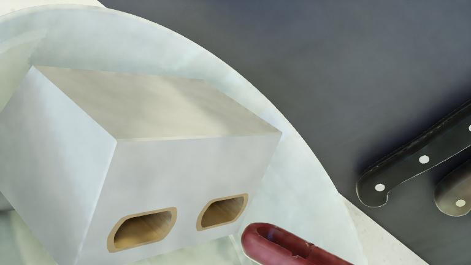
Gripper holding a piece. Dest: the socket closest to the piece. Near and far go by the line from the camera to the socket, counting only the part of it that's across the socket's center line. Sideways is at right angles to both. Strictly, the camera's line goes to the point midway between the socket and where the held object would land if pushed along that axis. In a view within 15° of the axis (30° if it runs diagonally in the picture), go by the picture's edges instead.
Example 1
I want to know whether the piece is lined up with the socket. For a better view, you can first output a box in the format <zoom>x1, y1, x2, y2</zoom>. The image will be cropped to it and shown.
<zoom>180, 125, 320, 265</zoom>
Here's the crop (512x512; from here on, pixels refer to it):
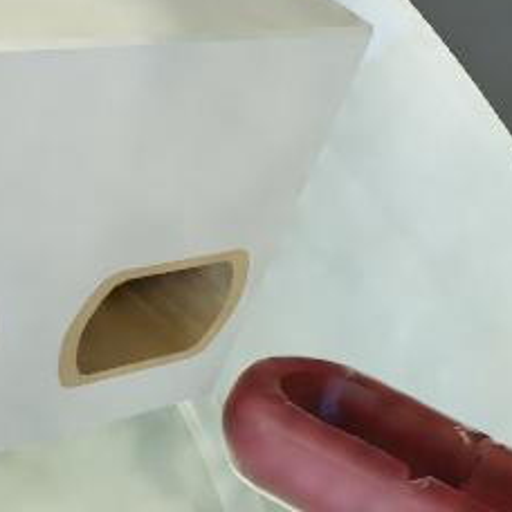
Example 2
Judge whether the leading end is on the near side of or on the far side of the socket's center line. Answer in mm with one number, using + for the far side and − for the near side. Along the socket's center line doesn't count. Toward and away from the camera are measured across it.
-0.3
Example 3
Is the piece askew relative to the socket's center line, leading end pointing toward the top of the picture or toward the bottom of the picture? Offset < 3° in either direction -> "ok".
down
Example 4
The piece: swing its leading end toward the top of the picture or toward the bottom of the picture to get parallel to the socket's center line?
up
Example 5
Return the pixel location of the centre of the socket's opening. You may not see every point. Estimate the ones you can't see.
(157,316)
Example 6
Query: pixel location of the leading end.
(238,389)
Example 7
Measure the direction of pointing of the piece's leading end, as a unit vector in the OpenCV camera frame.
[-0.79, -0.33, 0.51]
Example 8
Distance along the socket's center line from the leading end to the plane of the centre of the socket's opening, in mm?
12.4 mm
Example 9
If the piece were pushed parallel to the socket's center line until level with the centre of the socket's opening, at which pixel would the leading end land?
(154,318)
